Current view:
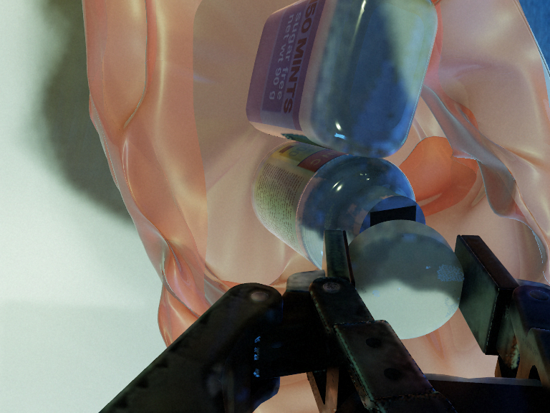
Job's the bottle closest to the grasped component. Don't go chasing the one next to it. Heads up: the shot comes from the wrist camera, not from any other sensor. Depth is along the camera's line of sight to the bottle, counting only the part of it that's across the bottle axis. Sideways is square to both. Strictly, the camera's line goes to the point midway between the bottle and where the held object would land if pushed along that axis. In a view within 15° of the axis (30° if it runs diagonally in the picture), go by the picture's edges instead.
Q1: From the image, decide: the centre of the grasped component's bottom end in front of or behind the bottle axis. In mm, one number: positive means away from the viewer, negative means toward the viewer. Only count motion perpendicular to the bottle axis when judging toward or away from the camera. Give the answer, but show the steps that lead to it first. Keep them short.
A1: Leading end at (396, 272), bottle at (393, 234)
Gap along the axis ≈ 20.8 mm
Pushed straight on, it lands at (364, 253)
Its miss has a component of 16.5 px toward the viewer
Scale that way ≈ 2.08 px/mm
Offset = 16.5 / 2.08 = 7.9 mm
So: -7.9
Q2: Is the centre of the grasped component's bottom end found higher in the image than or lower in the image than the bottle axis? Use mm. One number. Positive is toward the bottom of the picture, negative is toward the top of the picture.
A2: 11.6
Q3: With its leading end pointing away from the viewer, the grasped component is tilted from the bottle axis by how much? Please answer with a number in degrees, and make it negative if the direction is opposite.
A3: 19
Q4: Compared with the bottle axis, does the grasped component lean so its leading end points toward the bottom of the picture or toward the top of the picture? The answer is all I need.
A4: up
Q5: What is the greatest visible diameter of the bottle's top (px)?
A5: 80
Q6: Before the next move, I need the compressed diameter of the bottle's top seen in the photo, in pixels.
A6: 63
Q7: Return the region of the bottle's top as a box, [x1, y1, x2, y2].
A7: [358, 195, 425, 272]
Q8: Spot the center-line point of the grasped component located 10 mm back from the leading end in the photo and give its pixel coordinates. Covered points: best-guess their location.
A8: (402, 287)
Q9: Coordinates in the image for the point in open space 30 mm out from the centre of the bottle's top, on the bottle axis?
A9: (446, 259)
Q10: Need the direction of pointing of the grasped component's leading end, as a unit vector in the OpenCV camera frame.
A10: [0.06, -0.36, 0.93]
